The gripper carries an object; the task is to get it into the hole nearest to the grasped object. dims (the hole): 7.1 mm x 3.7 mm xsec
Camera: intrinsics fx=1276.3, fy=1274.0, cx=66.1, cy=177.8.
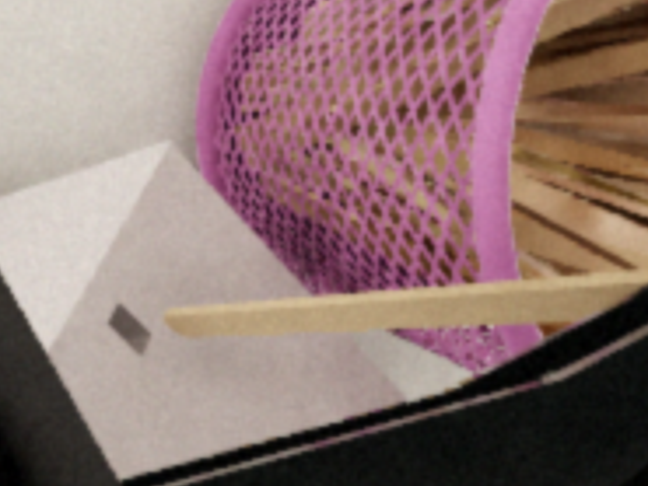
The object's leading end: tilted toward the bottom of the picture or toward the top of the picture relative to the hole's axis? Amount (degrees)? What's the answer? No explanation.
Up, 3 degrees

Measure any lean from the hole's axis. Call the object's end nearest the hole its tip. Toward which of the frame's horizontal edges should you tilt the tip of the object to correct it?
Toward the bottom edge

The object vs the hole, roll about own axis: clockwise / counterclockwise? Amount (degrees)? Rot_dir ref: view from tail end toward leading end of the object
Can't tell exactly from this view: somewhere between 3 degrees clockwise and 28 degrees counterclockwise. A closer look or another angle would help.

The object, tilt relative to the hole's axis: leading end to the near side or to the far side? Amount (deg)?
Far side, 11 degrees

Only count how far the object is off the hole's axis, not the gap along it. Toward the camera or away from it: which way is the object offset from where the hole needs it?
Away

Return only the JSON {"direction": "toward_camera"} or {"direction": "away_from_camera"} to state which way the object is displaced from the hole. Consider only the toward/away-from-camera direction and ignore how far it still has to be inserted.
{"direction": "away_from_camera"}

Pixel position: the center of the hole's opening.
[129, 329]

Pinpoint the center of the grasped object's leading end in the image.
[171, 323]

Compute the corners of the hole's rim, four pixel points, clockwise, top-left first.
[118, 302], [152, 335], [140, 356], [106, 323]

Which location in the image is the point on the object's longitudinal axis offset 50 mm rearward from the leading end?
[438, 307]

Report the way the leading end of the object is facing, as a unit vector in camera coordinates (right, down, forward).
[-0.46, 0.13, 0.88]

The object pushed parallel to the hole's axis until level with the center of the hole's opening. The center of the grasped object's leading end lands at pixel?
[144, 328]

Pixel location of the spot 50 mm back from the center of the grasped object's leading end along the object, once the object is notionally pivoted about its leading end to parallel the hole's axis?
[493, 267]
